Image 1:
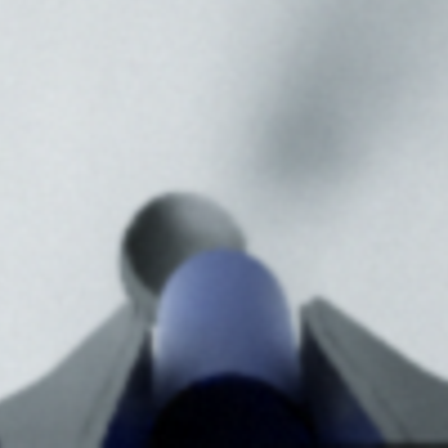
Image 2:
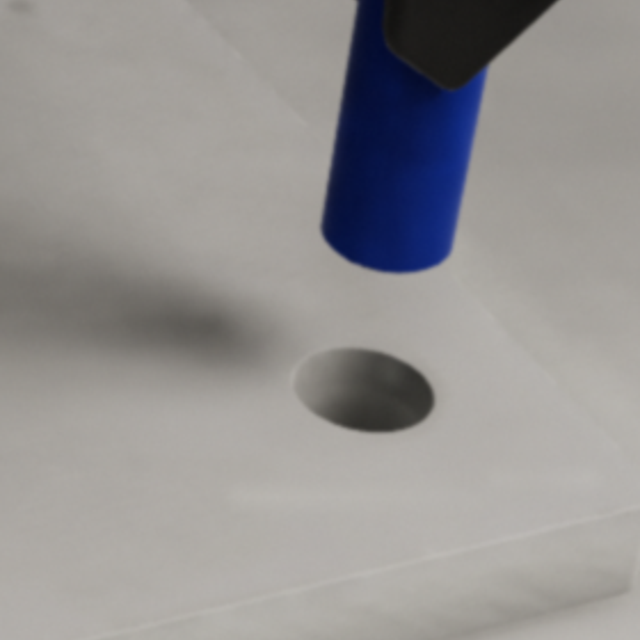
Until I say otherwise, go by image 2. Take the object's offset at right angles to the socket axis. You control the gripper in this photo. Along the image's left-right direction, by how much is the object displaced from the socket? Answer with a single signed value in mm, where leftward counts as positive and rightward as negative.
+0.8 mm
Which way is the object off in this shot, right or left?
It's off to the left.
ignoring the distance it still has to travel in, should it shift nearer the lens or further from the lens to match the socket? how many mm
nearer the lens, 5.2 mm
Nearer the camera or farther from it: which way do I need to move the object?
Nearer the camera.
